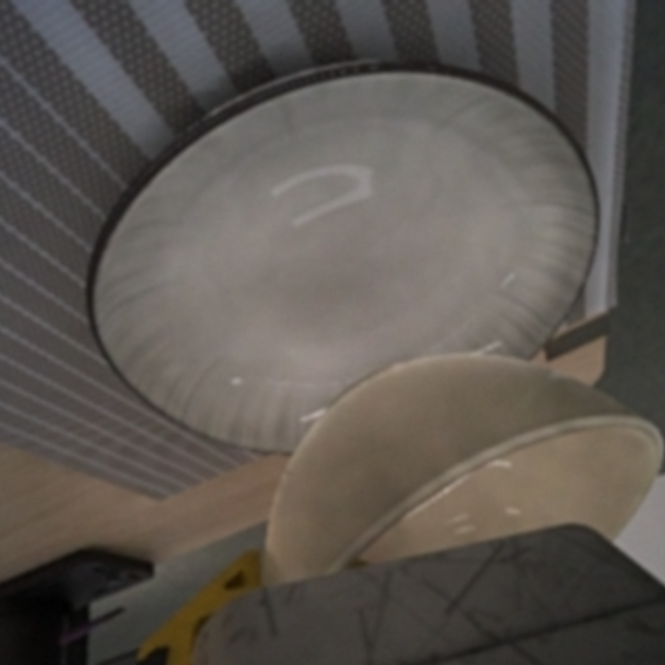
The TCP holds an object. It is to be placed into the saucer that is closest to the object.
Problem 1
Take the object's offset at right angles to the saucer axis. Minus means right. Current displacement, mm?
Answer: 3.8 mm
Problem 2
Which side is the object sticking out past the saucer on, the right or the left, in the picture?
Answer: left
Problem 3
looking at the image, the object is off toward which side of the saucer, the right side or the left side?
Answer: the left side
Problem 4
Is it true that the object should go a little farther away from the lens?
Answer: No
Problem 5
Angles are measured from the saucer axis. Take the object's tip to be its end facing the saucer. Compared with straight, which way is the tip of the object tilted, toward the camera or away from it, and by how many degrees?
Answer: Away from the camera, 10°
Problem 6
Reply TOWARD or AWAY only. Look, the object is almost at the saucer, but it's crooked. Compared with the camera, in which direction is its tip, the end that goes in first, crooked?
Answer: AWAY
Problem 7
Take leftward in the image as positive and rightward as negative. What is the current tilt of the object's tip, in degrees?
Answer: 14°
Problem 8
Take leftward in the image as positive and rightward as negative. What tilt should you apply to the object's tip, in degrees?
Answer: -14°
